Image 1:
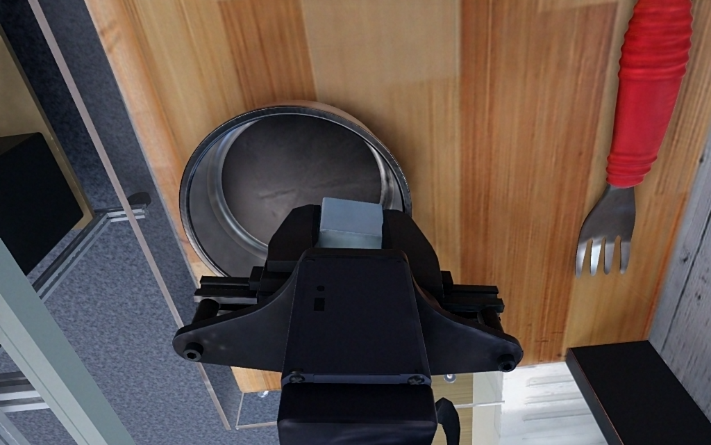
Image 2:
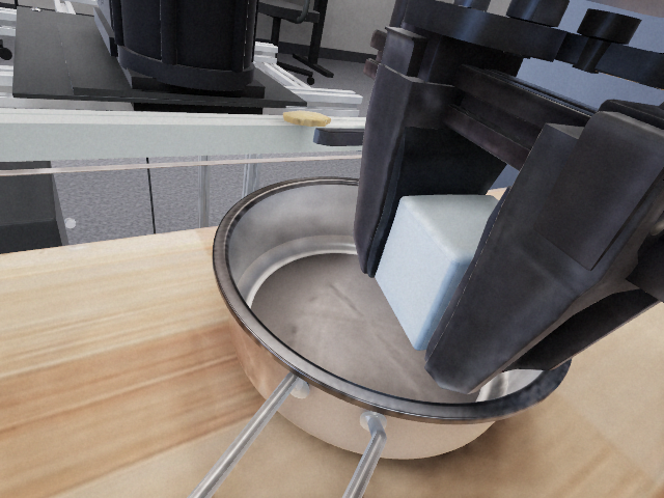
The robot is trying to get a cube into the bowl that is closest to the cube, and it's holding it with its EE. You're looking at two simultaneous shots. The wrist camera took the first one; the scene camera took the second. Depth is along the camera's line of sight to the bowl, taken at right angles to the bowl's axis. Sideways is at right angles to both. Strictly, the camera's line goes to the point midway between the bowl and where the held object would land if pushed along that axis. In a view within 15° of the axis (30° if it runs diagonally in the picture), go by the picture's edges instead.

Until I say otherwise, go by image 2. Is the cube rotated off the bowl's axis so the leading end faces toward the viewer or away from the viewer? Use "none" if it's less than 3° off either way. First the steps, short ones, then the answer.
If it were straight, the cube would be seen about 53° from end-on
It's seen about 52° from end-on
Its tail end leans 53 - 52 = 1° toward the viewer, so its leading end points away from the viewer
Answer: none
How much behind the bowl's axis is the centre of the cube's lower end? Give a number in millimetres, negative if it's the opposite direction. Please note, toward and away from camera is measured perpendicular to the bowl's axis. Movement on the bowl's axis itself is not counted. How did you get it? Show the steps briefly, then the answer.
Image 2: leading end at [439, 306], bowl at [393, 256]
Image 1: leading end at [348, 225], bowl at [296, 219]
Let g be the gap along the axis, d the offset away from image 2's camera, and s the offset to the right in image 2
s ≈ 15.0 mm
In image 2 it looks -7.2 mm out along the axis: 0.84 g + 0.54 d - 0.05 s = -7.2
In image 1 it looks -1.6 mm out along the axis: 0.53 g - 0.49 d - 0.69 s = -1.6
Solving: g = 2.2 mm, d = -15.4 mm
Answer: -15.4
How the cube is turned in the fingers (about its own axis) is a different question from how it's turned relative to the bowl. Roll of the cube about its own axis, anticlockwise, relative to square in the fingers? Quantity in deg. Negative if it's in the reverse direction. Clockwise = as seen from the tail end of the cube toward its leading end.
-5
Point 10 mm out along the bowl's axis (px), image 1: [294, 233]
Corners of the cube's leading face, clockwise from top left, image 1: [323, 195], [382, 203], [372, 251], [317, 245]
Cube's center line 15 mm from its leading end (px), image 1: [348, 247]
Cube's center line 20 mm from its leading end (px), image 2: [471, 234]
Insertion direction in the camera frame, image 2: [-0.21, 0.80, 0.56]
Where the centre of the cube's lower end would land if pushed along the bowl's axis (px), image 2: [435, 312]
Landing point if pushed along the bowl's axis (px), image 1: [348, 222]
